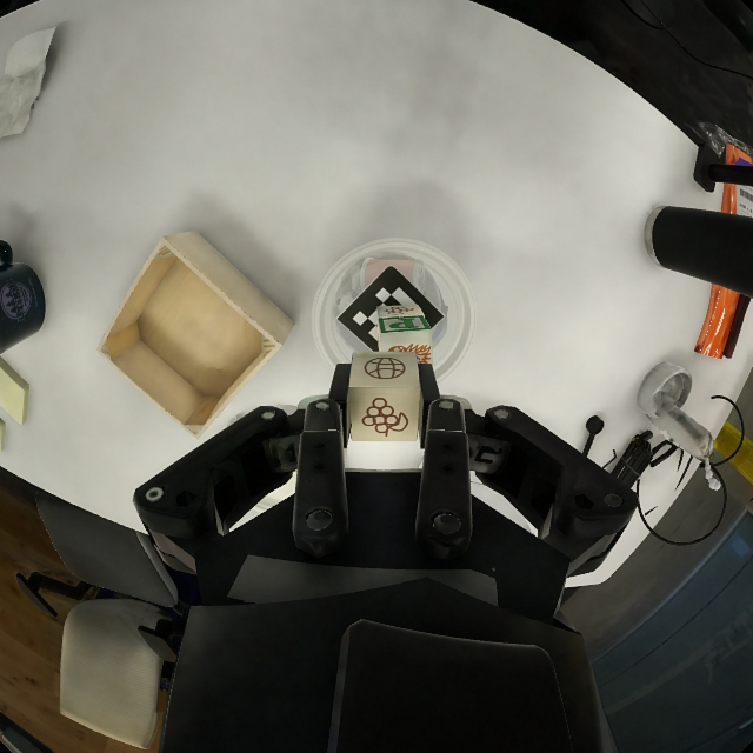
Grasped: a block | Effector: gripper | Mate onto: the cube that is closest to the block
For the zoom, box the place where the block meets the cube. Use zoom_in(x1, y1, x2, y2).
zoom_in(270, 270, 460, 460)
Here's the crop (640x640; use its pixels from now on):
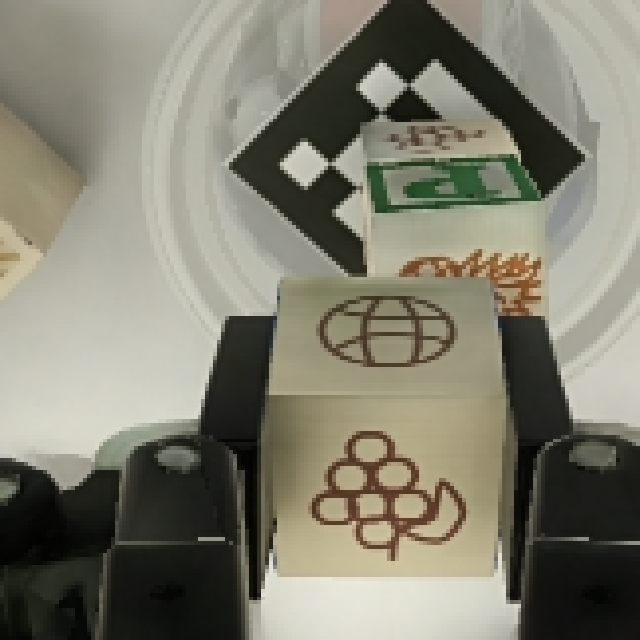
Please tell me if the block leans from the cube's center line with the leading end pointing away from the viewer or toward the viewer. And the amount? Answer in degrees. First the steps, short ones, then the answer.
Leading end at (385, 363)
20 mm back along its center line: (386, 447)
If it were straight, that would be at (395, 429)
The difference has a component of 15.8 px away from the viewer
At about 6.73 px/mm, that's 15.8 / 6.73 = 2.3 mm
Its rear end leans asin(2.3 / 20) = 7° that way, so its leading end points toward the viewer
Final answer: 7 degrees toward
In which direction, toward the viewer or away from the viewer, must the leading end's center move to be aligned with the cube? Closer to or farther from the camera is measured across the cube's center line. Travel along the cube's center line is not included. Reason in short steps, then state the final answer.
Leading end at (385, 363), cube at (463, 289)
Gap along the axis ≈ 32.1 mm
Pushed straight on, it lands at (372, 281)
Its miss has a component of 29.1 px toward the viewer
Scale that way ≈ 5.48 px/mm
Offset = 29.1 / 5.48 = 5.3 mm
Final answer: away
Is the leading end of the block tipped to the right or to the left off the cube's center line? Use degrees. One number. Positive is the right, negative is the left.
+5
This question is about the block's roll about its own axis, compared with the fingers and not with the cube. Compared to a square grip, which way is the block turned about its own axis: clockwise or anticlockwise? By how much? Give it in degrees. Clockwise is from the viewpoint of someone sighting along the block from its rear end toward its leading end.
0 degrees
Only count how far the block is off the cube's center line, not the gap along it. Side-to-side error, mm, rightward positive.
-14.5 mm
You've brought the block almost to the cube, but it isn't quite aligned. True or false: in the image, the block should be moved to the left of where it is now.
False
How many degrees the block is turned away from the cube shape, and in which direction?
4° clockwise
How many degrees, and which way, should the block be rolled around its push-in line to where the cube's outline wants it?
4° counterclockwise.
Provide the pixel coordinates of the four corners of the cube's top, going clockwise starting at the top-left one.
(369, 212), (548, 199), (549, 360), (381, 375)
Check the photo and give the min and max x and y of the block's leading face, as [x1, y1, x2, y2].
[279, 273, 493, 445]
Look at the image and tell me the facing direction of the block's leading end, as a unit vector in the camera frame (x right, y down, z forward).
[0.01, -0.55, 0.84]
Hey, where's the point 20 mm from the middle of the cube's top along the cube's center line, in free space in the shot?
(479, 337)
